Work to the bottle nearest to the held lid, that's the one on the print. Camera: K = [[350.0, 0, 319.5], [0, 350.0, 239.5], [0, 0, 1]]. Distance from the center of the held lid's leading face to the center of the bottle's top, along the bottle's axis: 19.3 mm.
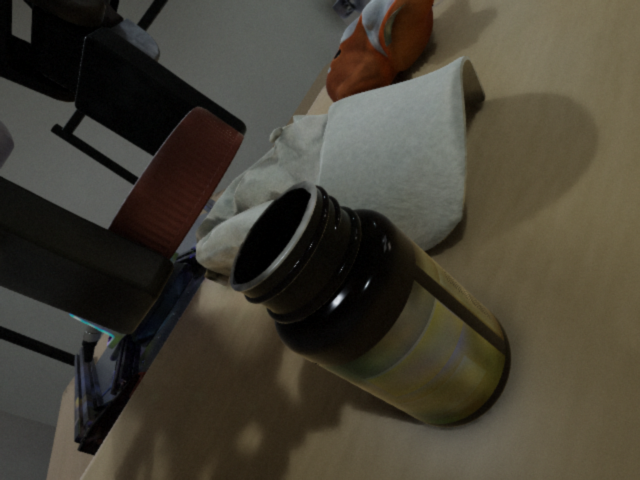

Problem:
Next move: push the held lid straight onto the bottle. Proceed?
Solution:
No. Swing the held lid's tail end 4° up in the image and 5° toward the camera, pivoting on its leading end. Shift the held lid 6 mm up in the image and 6 mm away from the camera. Then slide it straight on.
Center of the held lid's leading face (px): (194, 212)
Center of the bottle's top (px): (269, 232)
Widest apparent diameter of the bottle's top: 134 px
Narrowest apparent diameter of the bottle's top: 44 px
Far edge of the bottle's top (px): (253, 223)
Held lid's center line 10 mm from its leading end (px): (151, 187)
